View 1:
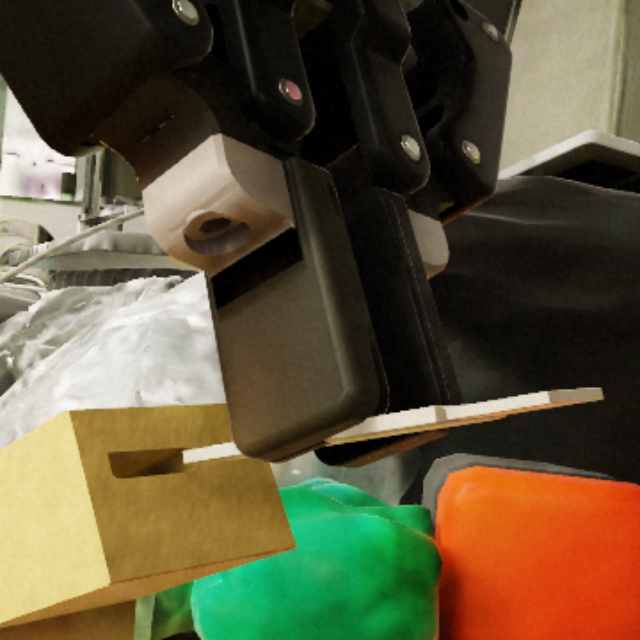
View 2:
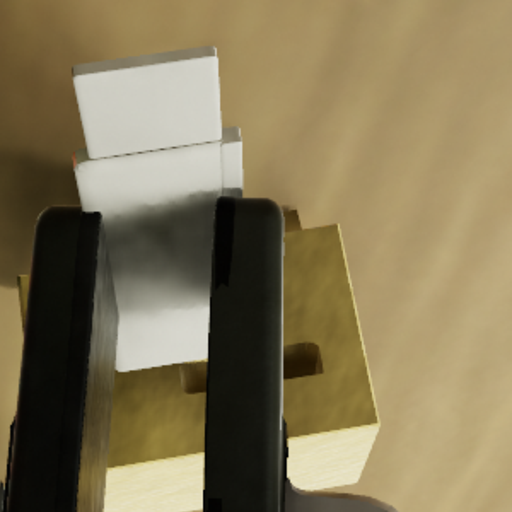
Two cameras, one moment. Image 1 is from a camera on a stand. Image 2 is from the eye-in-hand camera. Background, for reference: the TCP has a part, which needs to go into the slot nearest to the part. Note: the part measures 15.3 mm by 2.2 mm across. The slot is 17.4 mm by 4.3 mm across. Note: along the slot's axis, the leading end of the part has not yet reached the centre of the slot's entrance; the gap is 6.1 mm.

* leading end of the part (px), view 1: (218, 454)
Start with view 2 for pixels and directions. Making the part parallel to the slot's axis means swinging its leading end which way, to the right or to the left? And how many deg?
1° right
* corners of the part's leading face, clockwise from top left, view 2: (113, 358), (241, 338), (244, 355), (115, 375)
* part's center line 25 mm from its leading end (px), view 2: (167, 250)
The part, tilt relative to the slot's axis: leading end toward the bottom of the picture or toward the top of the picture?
down
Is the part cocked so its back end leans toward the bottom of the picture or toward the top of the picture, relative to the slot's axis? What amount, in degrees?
11° up
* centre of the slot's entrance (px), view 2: (251, 368)
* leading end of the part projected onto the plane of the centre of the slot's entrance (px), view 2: (182, 369)
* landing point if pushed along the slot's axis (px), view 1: (193, 466)
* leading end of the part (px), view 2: (178, 356)
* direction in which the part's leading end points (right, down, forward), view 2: [0.02, 0.53, 0.85]
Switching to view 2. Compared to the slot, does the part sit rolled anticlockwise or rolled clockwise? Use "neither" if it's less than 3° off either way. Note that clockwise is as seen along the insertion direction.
neither
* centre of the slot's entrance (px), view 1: (152, 462)
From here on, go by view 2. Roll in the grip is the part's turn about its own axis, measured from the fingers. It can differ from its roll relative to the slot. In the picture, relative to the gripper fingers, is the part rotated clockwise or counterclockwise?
It's rotated counterclockwise.
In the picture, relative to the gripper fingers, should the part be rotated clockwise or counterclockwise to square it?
It should be rotated clockwise.
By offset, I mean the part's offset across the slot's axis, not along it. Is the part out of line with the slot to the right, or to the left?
left
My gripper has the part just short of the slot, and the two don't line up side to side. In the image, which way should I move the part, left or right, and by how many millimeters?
Right, 8.4 mm
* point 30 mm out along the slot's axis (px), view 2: (247, 297)
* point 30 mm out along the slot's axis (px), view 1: (293, 393)
